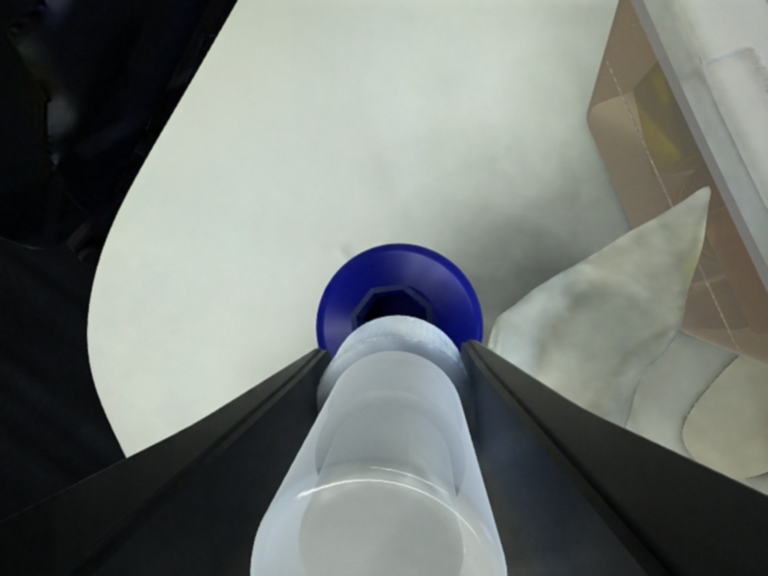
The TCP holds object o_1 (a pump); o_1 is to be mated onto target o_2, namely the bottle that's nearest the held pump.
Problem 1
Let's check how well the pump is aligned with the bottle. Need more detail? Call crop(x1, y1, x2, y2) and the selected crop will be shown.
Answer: crop(210, 176, 610, 576)
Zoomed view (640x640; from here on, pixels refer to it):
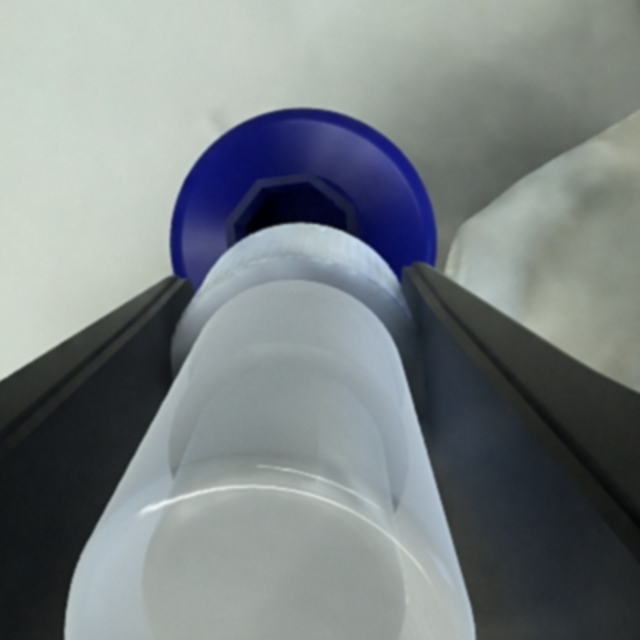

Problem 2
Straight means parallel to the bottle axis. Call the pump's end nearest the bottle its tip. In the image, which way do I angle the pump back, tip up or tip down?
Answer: Tip down

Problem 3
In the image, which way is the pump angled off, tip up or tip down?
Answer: Tip up

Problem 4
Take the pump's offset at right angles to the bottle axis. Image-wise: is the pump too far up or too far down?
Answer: Too far down

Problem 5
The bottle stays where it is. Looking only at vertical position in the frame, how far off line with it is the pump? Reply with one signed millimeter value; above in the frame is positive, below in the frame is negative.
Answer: -11.2 mm

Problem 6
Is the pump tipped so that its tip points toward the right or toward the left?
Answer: Its tip points toward the left.

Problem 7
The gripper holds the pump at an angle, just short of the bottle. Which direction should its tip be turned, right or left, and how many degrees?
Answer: Right, 1.6 degrees

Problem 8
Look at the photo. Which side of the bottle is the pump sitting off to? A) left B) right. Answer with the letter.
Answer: B

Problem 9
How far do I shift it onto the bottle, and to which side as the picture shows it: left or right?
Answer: 2.6 mm to the left

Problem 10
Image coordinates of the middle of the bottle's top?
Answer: (291, 240)

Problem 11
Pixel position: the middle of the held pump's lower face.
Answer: (301, 329)

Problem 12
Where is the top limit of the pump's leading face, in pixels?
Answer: (300, 222)

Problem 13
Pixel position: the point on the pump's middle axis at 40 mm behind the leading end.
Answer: (278, 532)

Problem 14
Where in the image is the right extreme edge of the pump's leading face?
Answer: (411, 330)

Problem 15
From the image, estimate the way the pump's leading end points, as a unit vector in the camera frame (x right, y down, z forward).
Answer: [0.07, -0.11, 0.99]

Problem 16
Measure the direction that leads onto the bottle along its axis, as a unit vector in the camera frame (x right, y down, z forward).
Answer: [0.10, 0.09, 0.99]

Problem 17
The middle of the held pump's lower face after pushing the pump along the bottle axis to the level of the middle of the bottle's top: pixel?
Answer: (308, 313)

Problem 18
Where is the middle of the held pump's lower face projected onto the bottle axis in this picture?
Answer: (280, 241)
